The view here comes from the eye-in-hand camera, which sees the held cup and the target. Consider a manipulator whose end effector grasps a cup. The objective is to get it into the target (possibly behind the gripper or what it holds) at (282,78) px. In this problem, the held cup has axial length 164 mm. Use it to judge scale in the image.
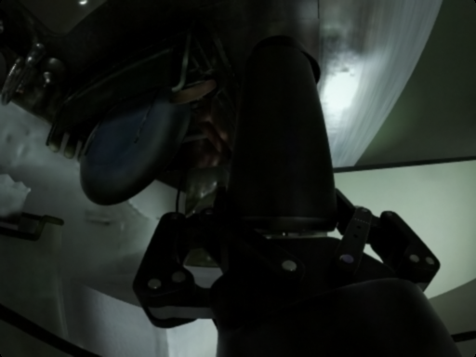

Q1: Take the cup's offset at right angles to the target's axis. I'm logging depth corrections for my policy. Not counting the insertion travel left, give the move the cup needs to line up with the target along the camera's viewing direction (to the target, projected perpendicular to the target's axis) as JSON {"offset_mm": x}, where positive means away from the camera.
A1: {"offset_mm": 15.0}
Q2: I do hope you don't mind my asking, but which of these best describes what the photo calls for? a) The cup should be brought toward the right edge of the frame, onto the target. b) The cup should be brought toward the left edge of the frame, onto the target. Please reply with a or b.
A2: a
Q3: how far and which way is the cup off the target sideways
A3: 4.1 mm left
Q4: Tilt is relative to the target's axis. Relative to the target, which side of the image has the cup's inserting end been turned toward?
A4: Right
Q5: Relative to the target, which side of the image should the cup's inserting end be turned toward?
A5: Left
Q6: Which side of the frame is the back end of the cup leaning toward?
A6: Left
